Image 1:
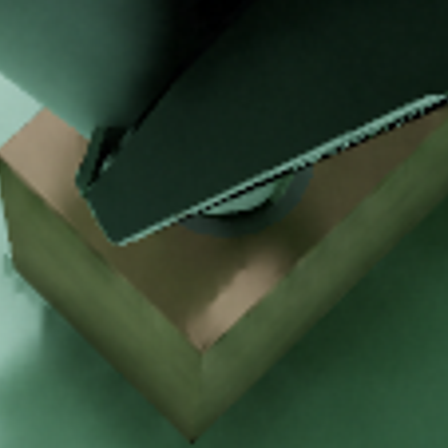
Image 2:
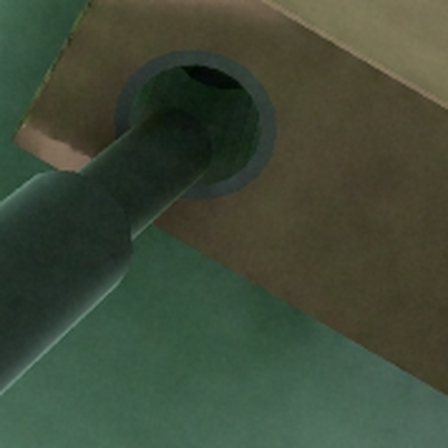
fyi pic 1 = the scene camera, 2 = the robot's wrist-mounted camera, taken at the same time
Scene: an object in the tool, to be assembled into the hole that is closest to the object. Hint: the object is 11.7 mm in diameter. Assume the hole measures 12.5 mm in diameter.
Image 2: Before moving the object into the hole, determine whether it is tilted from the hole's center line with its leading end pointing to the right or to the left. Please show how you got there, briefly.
Leading end at [177, 143]
20 mm back along its center line: [86, 220]
If it were straight, that would be at [142, 240]
The difference has a component of 59.1 px to the left
At about 11.53 px/mm, that's 59.1 / 11.53 = 5.1 mm
Its tail end leans asin(5.1 / 20) = 15° that way, so its leading end points to the right
Answer: Right
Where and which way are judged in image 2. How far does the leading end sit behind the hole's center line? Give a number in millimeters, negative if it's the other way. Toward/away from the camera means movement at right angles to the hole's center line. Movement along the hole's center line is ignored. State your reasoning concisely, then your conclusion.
Image 2: leading end at [177, 143], hole at [194, 126]
Image 1: leading end at [237, 167], hole at [226, 152]
Let g be the gap along the axis, d the offset away from image 2's camera, and s the offset to the right in image 2
s ≈ -1.0 mm
In image 2 it looks 2.1 mm out along the axis: 0.43 g + 0.9 d + 0.01 s = 2.1
In image 1 it looks -1.1 mm out along the axis: 0.33 g - 0.41 d + 0.85 s = -1.1
Solving: g = 1.4 mm, d = 1.7 mm
Answer: 1.7
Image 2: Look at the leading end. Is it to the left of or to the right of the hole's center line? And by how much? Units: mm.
Left, 1.0 mm
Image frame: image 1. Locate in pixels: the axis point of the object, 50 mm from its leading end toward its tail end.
[175, 92]
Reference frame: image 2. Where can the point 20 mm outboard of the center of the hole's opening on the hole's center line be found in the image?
[161, 221]
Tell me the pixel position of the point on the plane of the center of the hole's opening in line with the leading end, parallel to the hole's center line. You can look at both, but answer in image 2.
[179, 138]
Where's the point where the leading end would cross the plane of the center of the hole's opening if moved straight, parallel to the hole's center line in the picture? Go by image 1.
[236, 171]
